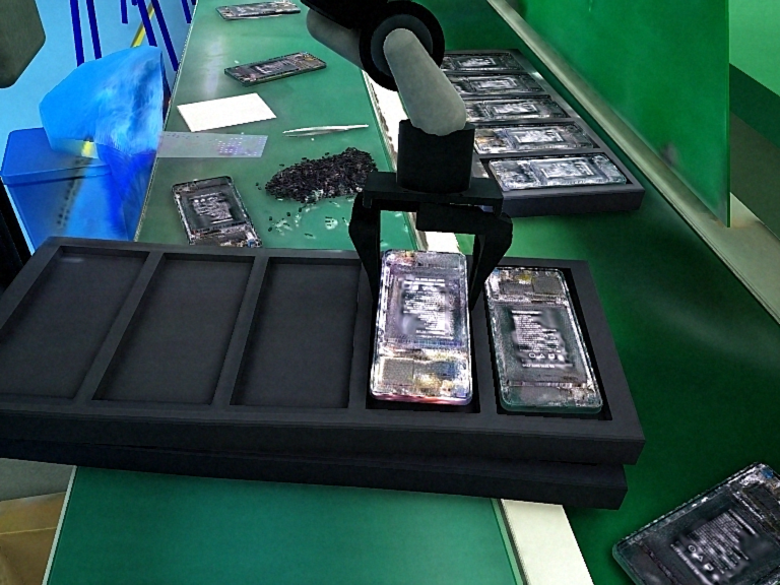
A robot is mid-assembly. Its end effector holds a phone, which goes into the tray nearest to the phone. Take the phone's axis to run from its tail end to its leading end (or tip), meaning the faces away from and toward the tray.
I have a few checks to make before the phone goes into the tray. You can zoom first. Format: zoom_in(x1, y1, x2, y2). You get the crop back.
zoom_in(280, 200, 590, 510)
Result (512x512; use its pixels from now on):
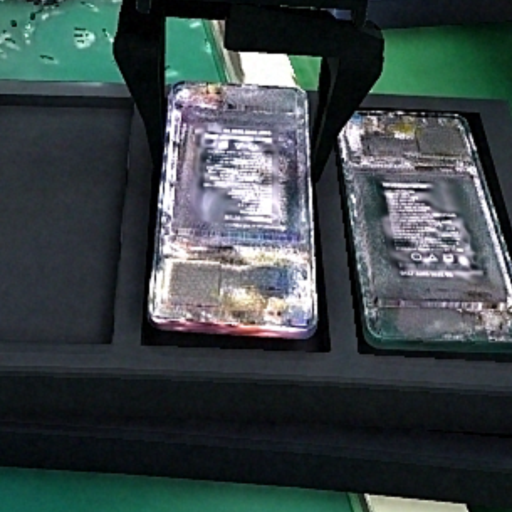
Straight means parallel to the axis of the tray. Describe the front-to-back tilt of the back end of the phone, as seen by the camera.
Leaning toward the camera
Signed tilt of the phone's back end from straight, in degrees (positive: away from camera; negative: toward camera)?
-3.5°
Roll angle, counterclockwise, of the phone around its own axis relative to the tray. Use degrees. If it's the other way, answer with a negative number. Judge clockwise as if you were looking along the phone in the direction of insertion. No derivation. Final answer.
-1.4
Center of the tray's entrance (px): (233, 210)
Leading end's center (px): (235, 200)
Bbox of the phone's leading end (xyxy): [145, 88, 317, 341]
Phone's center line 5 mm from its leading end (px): (235, 193)
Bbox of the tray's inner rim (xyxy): [137, 98, 332, 354]
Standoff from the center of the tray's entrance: 6.6 mm
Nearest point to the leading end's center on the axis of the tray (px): (234, 200)
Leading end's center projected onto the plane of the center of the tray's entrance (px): (234, 210)
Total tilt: 3.5 degrees
